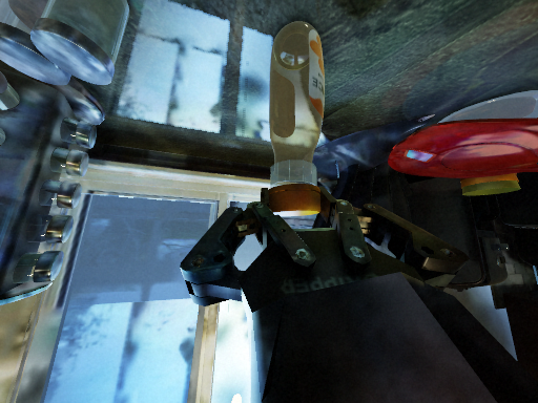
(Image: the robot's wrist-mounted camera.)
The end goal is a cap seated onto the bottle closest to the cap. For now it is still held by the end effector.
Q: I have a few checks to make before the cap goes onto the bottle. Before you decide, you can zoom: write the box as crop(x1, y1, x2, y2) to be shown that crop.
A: crop(250, 150, 360, 260)
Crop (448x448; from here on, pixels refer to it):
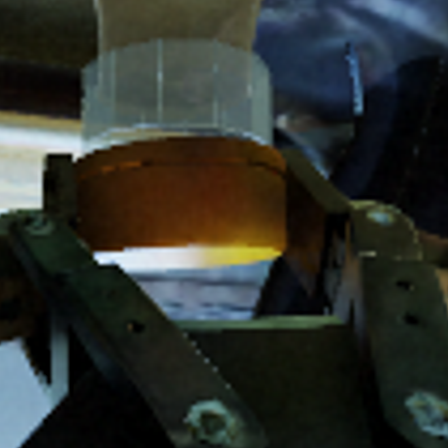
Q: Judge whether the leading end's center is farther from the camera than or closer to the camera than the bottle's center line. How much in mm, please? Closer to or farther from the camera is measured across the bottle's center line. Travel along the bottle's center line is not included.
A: Unclear from this view: probably between 10.0 mm closer and 7.0 mm farther. I'd look again from closer, or from another side.
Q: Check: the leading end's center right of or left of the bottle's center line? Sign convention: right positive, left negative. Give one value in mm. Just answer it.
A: -0.1
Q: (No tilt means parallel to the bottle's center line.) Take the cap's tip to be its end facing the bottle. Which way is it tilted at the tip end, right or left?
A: left
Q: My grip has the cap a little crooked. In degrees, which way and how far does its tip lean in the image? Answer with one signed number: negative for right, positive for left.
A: 3°
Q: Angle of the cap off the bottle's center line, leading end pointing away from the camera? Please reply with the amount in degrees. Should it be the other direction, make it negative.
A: 0
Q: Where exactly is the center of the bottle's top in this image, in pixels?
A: [173, 153]
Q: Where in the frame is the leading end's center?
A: [172, 167]
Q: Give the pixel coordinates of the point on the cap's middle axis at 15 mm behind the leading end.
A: [175, 225]
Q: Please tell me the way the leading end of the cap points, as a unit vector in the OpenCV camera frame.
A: [-0.02, -0.98, 0.20]
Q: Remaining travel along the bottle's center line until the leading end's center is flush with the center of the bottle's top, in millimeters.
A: 3.6 mm
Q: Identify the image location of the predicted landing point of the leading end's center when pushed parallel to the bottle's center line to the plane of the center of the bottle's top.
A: [172, 153]
